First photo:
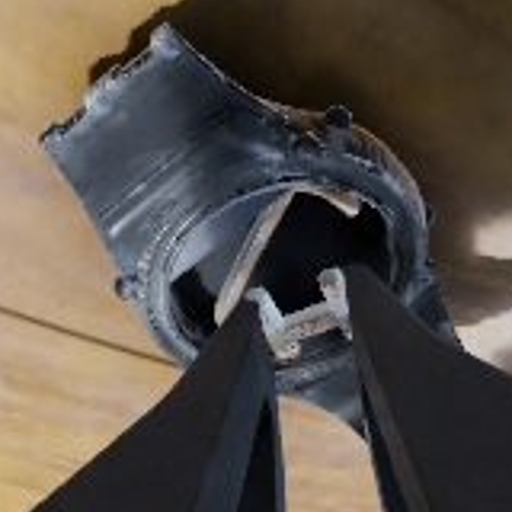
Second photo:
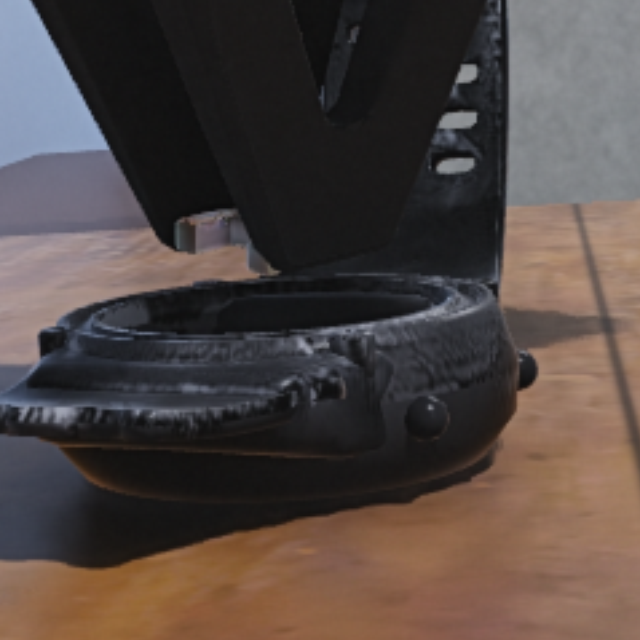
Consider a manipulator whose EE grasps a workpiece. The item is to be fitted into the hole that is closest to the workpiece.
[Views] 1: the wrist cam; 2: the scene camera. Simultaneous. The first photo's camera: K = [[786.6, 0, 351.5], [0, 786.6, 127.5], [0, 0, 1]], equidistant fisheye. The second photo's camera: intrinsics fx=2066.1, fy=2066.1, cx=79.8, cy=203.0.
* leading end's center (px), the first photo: (307, 307)
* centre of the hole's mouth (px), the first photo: (288, 286)
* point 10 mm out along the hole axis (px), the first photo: (303, 331)
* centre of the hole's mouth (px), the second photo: (272, 305)
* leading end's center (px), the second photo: (260, 253)
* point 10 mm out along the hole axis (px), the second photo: (265, 209)
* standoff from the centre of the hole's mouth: 5.3 mm
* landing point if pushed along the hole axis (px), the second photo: (264, 303)
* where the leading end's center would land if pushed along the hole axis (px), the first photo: (298, 284)
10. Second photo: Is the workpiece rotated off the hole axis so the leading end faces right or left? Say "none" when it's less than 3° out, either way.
left
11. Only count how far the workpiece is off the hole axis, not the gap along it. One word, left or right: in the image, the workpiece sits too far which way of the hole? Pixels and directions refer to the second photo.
left
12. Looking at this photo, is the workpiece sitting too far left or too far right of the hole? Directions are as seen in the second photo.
It's sitting too far left.
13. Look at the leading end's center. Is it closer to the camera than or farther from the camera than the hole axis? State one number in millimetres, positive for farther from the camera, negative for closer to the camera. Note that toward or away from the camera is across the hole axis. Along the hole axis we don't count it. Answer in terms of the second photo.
1.5
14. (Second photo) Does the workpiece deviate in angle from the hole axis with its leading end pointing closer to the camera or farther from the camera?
farther
